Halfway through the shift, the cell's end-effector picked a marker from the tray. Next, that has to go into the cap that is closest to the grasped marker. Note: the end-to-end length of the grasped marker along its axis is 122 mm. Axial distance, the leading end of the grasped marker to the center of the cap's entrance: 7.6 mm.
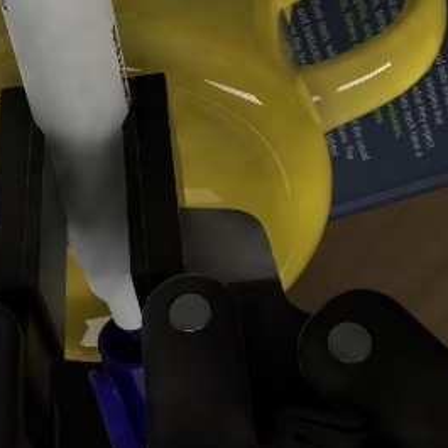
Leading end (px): (138, 336)
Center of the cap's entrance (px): (135, 336)
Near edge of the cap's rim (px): (142, 362)
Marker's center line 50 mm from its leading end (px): (93, 154)
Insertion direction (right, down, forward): [0.14, 0.83, 0.54]
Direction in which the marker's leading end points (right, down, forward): [0.10, 0.76, 0.64]
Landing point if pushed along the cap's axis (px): (144, 362)
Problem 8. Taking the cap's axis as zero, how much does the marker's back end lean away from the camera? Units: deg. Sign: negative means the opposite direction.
-7
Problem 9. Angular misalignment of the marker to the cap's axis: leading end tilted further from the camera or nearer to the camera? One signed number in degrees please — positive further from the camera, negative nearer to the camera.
7
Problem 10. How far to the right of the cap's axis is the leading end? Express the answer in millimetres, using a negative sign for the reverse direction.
0.4
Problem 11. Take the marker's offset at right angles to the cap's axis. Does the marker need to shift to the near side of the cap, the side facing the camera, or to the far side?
far
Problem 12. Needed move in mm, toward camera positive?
-7.0 mm
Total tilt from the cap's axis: 7°
